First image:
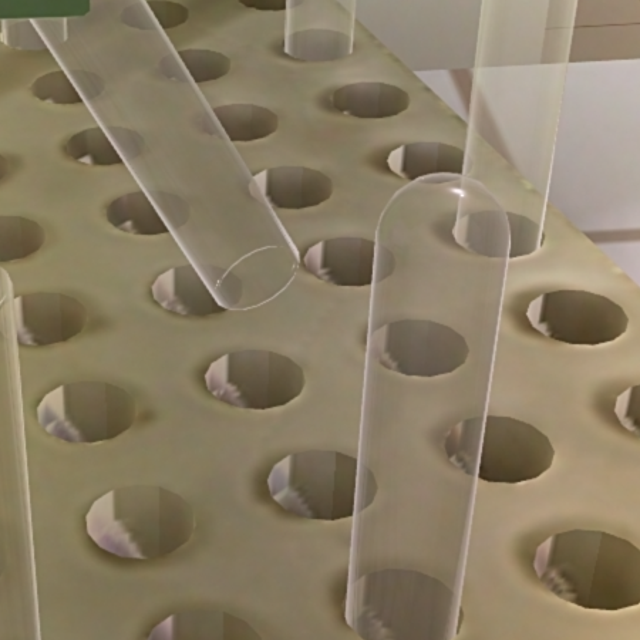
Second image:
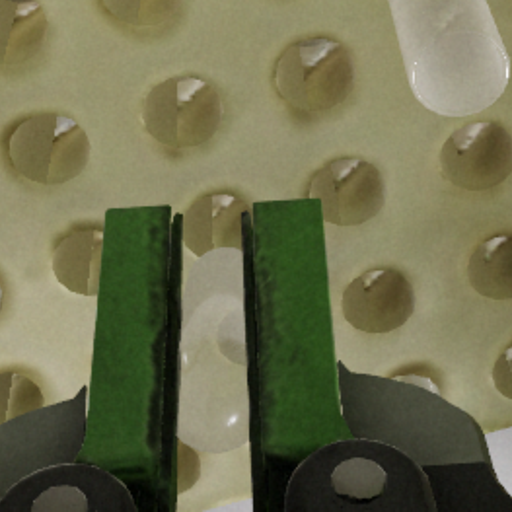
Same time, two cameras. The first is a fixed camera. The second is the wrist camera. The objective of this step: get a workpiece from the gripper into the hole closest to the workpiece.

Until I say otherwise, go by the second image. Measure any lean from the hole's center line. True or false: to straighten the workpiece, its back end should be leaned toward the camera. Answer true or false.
false
